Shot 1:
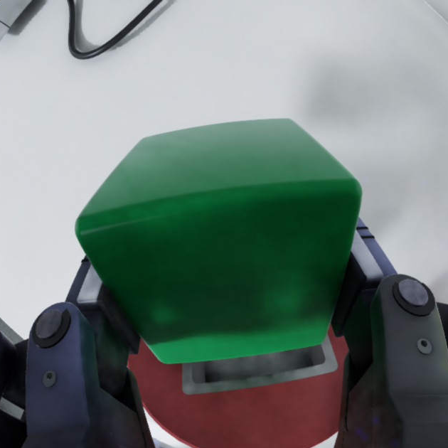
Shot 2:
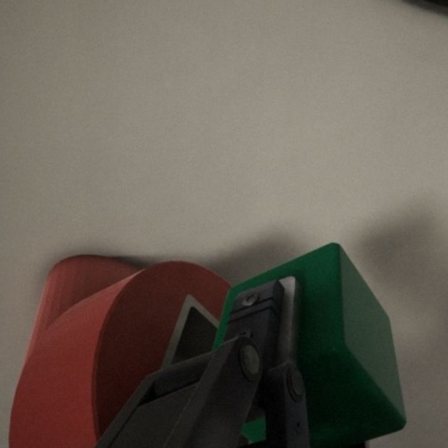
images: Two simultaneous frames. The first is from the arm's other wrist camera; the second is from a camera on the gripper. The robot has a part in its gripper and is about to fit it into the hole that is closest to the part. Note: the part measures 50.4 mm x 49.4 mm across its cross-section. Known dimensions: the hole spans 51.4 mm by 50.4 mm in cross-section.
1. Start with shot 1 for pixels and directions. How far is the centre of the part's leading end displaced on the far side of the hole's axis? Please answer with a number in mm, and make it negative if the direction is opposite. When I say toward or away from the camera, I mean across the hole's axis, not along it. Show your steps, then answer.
Shot 1: leading end at [235, 293], hole at [251, 318]
Shot 2: leading end at [252, 373], hole at [216, 388]
Let g be the gap along the axis, d the offset away from shot 1's camera, and s the offset to the right in shot 1
s ≈ -4.0 mm
In shot 1 it looks 9.5 mm out along the axis: 0.57 g + 0.82 d + 0.03 s = 9.5
In shot 2 it looks 14.1 mm out along the axis: 0.8 g + 0.39 d + 0.45 s = 14.1
Solving: g = 21.4 mm, d = -3.2 mm
Answer: -3.2
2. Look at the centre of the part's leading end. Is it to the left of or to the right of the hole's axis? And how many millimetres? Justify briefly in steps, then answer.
Leading end at [235, 293], hole at [251, 318]
Gap along the axis ≈ 21.3 mm
Pushed straight in, it lands at [242, 326]
Its miss has a component of 9.8 px to the left
Scale that way ≈ 2.44 px/mm
Offset = 9.8 / 2.44 = 4.0 mm
Answer: 4.0 mm left
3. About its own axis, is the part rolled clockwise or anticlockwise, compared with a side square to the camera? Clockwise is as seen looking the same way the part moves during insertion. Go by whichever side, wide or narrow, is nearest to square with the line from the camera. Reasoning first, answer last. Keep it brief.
Across its leading end, its midline runs from [167, 301] to [305, 283]
Square to the camera, that would run from [167, 304] to [304, 280]
So it's rolled about 4° clockwise
Answer: Clockwise
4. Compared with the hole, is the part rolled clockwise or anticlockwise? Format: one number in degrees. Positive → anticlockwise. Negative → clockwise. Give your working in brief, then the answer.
Across its leading end, its midline runs from [167, 301] to [305, 283]
Matched to the hole, that would run from [167, 302] to [305, 282]
So it's rolled about 1° clockwise
Answer: -1
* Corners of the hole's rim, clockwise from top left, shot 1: [193, 282], [295, 267], [327, 363], [192, 384]
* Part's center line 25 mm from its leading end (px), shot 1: [226, 234]
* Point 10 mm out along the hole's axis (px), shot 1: [249, 304]
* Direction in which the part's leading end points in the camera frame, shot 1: [0.05, 0.70, 0.71]
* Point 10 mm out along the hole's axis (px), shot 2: [236, 380]
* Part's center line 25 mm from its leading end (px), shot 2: [309, 351]
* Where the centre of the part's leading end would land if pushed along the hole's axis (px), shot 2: [208, 390]
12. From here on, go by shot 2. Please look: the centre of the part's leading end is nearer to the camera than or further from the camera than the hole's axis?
Nearer
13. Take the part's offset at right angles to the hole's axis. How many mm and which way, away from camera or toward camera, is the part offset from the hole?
5.1 mm toward the camera.
